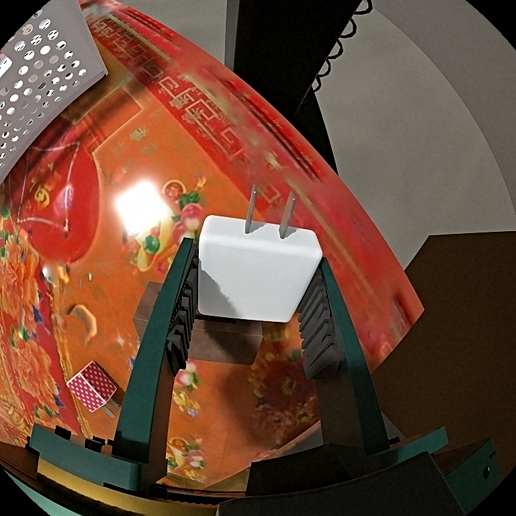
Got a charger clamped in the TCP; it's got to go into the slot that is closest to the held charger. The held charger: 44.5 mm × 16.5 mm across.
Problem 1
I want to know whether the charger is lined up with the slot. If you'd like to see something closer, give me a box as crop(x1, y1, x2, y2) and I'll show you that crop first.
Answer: crop(100, 120, 410, 430)
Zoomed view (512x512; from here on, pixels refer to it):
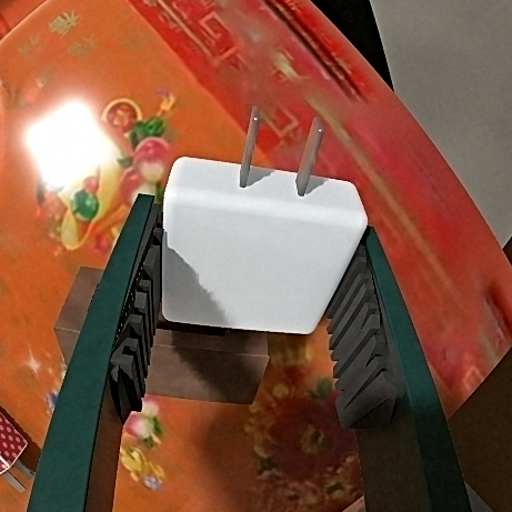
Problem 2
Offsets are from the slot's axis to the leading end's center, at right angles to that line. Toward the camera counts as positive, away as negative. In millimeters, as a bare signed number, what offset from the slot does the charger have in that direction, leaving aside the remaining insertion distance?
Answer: 4.7
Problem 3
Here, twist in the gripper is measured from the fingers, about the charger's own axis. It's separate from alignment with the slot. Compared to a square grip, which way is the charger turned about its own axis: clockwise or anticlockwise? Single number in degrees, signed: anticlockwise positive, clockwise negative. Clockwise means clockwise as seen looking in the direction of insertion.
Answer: 0
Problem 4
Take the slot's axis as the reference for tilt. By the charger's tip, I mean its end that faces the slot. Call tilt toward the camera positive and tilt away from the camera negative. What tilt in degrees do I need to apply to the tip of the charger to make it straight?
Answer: +5°
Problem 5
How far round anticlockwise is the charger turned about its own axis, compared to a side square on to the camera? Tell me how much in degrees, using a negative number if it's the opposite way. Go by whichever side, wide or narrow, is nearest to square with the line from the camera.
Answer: 11
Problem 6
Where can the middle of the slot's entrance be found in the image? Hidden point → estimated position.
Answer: [160, 307]
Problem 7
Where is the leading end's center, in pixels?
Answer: [239, 310]
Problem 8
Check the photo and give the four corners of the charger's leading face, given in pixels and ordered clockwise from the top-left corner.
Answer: [170, 282], [306, 297], [312, 337], [162, 323]
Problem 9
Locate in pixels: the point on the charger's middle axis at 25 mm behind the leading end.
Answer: [254, 251]
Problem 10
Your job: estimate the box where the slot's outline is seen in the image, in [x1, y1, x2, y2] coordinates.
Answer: [85, 278, 231, 337]
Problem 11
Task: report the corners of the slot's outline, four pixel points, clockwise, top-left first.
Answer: [99, 278], [231, 296], [230, 337], [85, 317]
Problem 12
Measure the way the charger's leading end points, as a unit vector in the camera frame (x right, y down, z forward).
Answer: [-0.19, 0.75, 0.64]
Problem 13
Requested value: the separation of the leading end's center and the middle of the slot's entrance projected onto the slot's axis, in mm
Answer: 8.2
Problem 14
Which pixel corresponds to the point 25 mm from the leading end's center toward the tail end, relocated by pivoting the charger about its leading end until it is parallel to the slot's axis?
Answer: [253, 245]
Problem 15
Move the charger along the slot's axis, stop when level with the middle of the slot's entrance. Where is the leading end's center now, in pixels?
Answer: [235, 327]
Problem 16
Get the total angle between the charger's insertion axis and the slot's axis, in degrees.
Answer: 5
